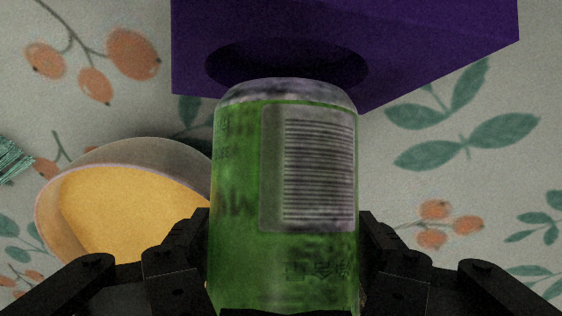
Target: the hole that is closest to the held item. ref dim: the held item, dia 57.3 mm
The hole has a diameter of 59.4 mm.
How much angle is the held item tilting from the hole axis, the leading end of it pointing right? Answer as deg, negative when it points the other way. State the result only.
0
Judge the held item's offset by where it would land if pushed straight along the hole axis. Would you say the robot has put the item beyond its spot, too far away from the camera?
Yes
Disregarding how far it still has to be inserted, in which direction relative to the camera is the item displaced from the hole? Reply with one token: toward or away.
away
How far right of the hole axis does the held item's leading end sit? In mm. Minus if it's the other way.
0
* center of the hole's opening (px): (286, 74)
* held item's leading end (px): (286, 97)
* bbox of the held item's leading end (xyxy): [224, 75, 349, 113]
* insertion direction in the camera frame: [0.03, -0.99, 0.13]
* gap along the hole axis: 4 mm
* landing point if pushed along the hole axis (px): (286, 87)
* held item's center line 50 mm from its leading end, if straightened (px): (282, 221)
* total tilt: 0°
